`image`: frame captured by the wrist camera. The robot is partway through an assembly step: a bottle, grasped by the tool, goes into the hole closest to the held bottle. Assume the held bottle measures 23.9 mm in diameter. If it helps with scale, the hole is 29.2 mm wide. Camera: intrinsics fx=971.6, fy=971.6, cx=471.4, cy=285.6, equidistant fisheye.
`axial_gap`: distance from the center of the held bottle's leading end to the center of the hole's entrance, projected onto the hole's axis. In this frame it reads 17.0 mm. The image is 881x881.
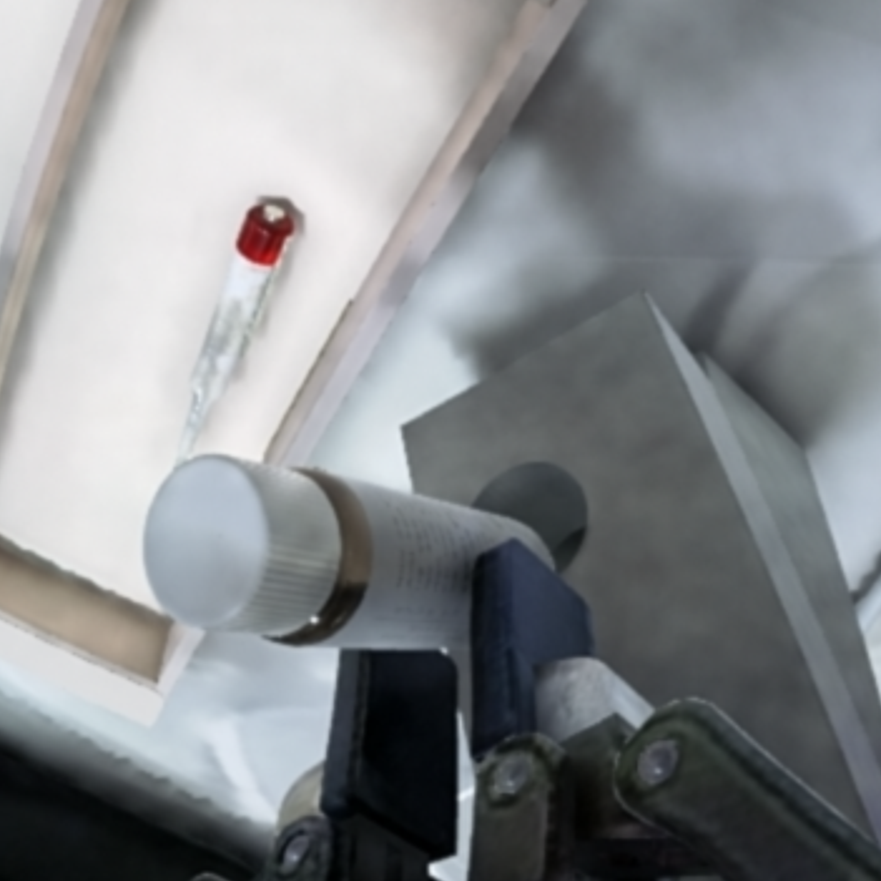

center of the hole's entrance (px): [523, 526]
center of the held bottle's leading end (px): [499, 583]
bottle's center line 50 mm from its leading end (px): [334, 562]
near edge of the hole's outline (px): [574, 559]
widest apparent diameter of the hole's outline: 142 px
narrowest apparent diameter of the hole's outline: 115 px
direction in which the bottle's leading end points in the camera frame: [0.48, 0.31, 0.82]
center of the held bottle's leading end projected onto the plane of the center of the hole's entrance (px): [542, 608]
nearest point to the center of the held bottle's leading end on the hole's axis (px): [481, 496]
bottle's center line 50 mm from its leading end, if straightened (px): [327, 474]
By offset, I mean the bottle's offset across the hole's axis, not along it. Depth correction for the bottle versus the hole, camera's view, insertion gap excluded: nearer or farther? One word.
farther
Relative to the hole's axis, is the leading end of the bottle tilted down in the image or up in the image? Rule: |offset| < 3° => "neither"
up
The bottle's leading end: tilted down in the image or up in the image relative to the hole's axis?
up
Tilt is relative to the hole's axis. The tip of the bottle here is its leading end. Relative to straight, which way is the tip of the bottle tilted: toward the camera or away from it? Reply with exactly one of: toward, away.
away
